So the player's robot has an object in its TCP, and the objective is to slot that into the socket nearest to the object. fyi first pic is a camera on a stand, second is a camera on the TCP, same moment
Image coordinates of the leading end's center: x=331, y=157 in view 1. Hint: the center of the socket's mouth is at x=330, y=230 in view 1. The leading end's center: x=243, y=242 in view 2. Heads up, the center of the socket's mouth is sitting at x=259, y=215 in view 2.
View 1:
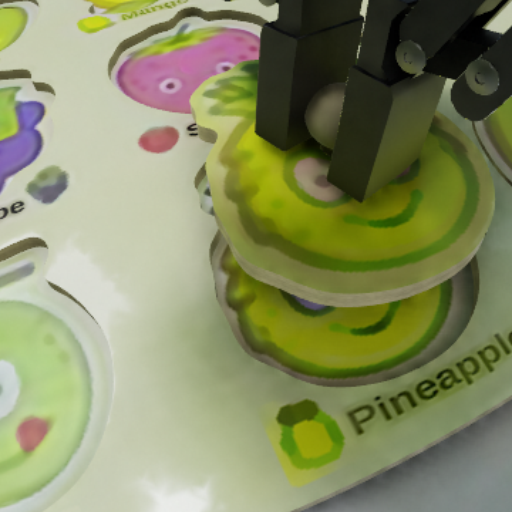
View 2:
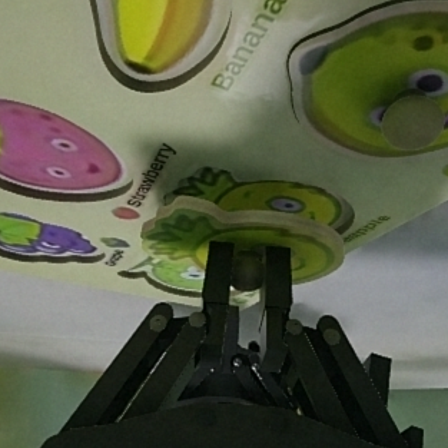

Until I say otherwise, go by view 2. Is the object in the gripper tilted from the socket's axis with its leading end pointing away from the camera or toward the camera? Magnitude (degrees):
away, 1°
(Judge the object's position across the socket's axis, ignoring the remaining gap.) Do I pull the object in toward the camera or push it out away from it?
Push it out away from the camera, 5.5 mm.
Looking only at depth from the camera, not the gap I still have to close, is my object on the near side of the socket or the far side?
It's on the near side.
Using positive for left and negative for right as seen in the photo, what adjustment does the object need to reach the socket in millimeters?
-4.7 mm
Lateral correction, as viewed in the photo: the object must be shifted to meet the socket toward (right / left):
Right
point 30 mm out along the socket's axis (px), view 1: x=341, y=112
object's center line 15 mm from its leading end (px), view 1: x=336, y=93
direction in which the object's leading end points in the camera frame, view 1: [0.06, 0.61, 0.79]
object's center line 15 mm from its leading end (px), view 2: x=240, y=287
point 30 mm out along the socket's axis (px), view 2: x=255, y=301
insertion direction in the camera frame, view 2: [0.05, -0.89, 0.45]
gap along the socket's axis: 12.9 mm
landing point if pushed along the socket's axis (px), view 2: x=245, y=207
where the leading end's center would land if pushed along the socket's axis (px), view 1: x=327, y=202
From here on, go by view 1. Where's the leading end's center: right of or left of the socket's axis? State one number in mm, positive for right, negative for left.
-1.0
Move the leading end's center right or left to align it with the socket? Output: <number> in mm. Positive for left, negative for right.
-1.0
